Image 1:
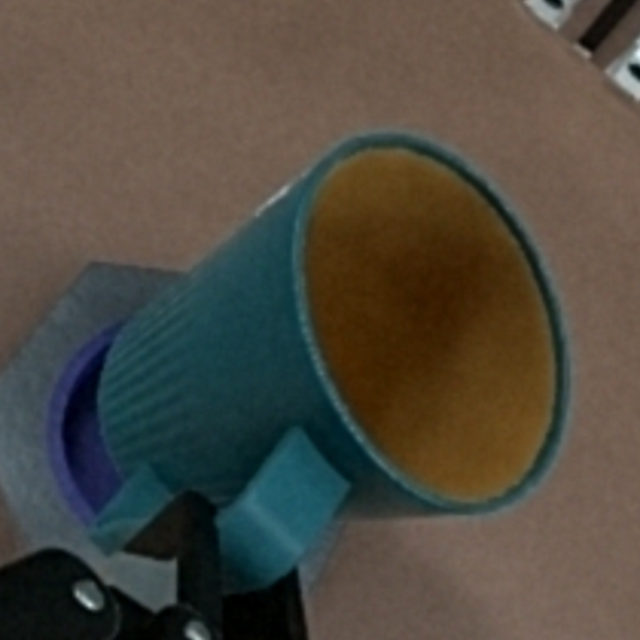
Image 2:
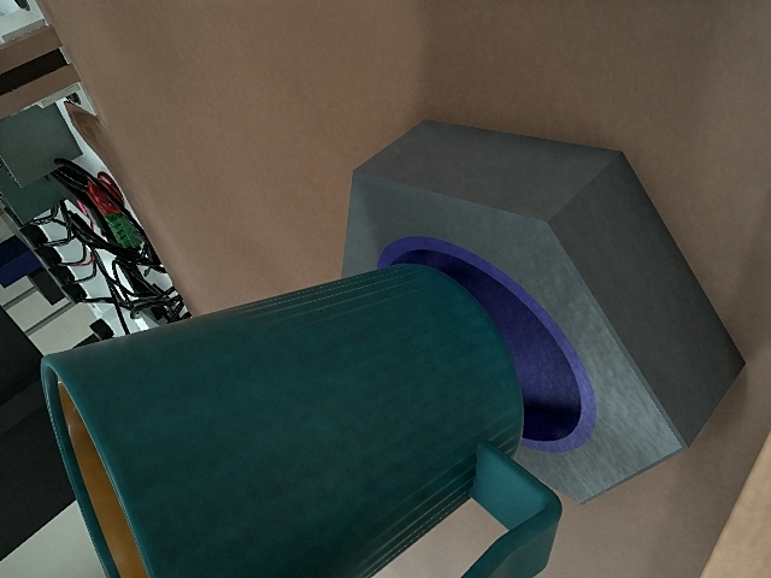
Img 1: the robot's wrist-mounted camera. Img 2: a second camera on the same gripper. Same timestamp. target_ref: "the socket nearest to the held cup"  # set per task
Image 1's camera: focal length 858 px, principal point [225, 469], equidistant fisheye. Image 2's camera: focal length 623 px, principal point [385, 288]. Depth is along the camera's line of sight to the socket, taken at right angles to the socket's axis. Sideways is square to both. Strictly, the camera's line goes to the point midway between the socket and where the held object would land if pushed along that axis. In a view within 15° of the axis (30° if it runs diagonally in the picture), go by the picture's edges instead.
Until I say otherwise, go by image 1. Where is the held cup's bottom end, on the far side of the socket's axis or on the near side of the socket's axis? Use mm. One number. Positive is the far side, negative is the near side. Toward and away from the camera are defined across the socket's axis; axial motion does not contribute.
3

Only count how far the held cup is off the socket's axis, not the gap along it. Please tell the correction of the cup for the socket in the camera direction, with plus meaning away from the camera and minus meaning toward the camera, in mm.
-3 mm

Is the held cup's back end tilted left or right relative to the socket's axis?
Right

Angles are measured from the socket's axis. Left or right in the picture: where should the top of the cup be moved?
Left

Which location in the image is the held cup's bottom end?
[204, 413]

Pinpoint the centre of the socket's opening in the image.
[185, 434]

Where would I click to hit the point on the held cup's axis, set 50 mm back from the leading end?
[311, 370]

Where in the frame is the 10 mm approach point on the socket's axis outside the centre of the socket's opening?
[192, 423]

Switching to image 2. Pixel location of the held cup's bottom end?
[437, 371]

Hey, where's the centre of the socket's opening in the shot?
[473, 349]

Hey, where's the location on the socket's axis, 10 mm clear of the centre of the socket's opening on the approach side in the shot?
[453, 370]

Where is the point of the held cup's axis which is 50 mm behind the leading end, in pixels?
[295, 441]

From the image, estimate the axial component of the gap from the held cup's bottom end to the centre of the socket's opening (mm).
14 mm

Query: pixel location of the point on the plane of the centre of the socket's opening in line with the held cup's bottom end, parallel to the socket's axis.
[465, 342]

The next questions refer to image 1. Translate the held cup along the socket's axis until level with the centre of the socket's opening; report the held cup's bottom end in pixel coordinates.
[194, 430]

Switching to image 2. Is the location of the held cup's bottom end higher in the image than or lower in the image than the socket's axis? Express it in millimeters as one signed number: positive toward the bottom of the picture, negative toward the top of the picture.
-3

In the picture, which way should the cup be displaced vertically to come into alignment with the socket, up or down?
Down
